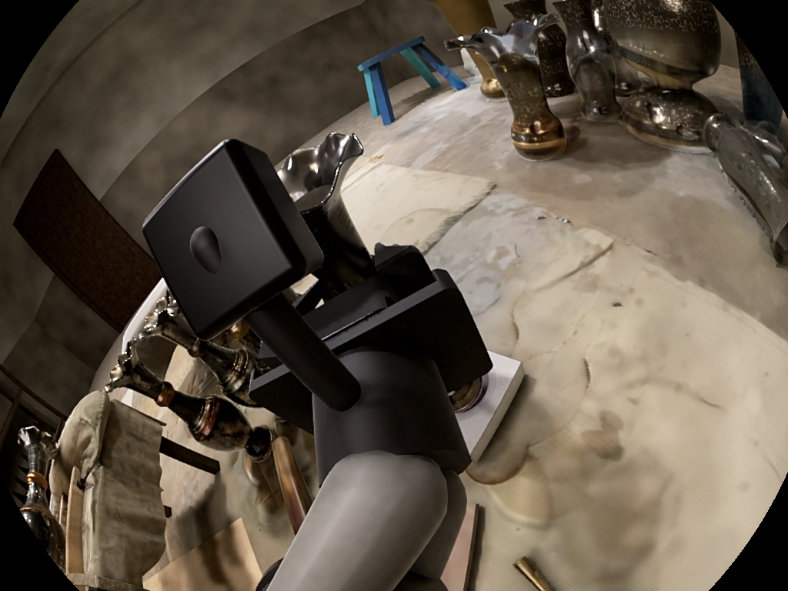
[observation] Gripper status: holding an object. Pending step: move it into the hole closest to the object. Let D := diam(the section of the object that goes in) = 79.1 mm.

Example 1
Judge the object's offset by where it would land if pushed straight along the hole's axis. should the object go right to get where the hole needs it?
yes

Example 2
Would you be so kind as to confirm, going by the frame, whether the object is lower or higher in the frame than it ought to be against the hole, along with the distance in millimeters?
Lower, 2.6 mm

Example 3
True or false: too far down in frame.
True

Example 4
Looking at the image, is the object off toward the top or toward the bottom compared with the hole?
It's off toward the bottom of the image.

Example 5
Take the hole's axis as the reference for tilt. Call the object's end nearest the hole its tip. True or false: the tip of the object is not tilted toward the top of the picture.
False

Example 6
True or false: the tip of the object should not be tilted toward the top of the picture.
True
